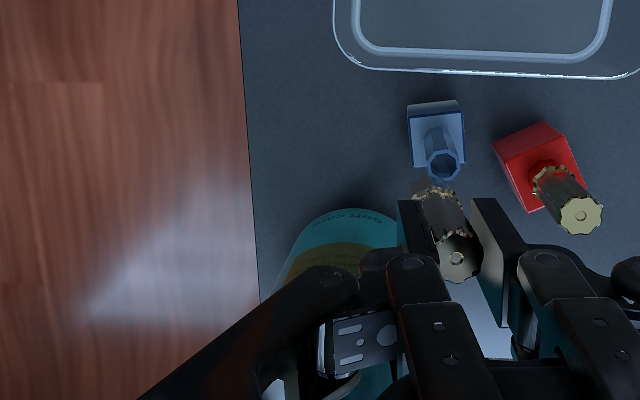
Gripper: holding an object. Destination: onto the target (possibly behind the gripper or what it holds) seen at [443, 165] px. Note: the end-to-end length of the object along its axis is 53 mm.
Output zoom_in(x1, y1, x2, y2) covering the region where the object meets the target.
zoom_in(350, 120, 500, 270)
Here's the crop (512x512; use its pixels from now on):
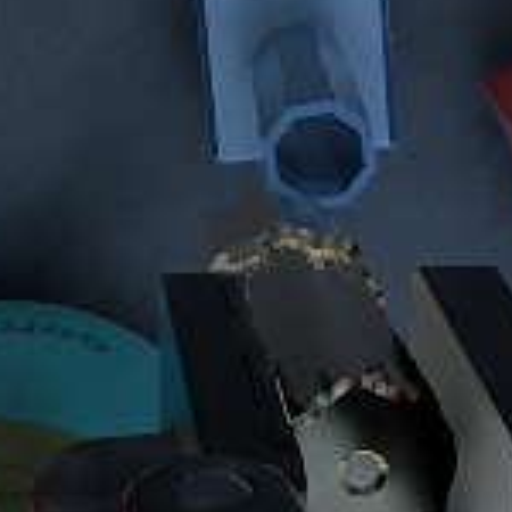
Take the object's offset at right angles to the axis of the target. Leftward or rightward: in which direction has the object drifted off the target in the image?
Leftward
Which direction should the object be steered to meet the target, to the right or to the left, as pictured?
It should be steered to the right.
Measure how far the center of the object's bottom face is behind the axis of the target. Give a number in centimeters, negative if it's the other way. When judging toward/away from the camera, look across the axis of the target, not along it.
+0.48
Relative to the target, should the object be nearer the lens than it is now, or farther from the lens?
Nearer
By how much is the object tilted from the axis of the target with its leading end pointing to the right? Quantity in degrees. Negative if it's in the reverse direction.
-5.9
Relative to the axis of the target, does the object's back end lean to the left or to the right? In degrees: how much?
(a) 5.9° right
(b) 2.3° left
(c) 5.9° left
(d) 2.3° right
a
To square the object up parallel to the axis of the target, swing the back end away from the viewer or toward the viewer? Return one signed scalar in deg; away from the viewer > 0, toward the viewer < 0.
-2.7
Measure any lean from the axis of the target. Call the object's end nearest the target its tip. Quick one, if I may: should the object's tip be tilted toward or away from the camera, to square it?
Away
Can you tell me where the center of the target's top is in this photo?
[318, 156]
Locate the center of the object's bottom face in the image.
[265, 262]
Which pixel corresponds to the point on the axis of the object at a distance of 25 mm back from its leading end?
[304, 347]
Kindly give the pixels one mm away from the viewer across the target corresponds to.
8.5
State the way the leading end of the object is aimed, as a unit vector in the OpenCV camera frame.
[0.03, -0.32, 0.95]
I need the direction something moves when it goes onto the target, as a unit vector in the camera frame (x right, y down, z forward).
[0.14, -0.30, 0.94]
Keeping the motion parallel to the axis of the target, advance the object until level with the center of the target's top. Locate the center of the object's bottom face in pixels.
[259, 208]
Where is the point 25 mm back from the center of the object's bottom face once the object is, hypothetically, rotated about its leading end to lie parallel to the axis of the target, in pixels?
[274, 340]
